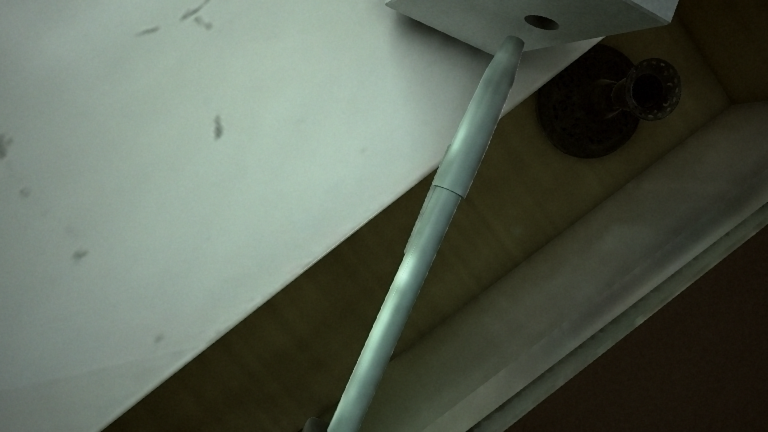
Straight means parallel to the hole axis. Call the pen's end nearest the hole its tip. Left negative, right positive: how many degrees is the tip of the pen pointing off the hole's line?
5°

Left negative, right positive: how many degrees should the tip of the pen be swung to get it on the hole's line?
-5°

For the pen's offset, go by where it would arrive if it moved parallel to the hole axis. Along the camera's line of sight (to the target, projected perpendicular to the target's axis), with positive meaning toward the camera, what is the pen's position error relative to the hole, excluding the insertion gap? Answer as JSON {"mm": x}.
{"mm": -7}

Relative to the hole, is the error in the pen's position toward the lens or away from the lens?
Away from the lens

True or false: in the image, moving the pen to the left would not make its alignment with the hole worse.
False

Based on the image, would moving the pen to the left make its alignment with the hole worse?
Yes

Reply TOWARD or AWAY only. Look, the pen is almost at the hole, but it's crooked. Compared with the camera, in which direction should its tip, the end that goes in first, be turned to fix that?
TOWARD

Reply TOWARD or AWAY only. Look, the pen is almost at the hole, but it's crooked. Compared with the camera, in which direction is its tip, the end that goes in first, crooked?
AWAY

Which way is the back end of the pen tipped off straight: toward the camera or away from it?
The back end is tipped toward the camera.
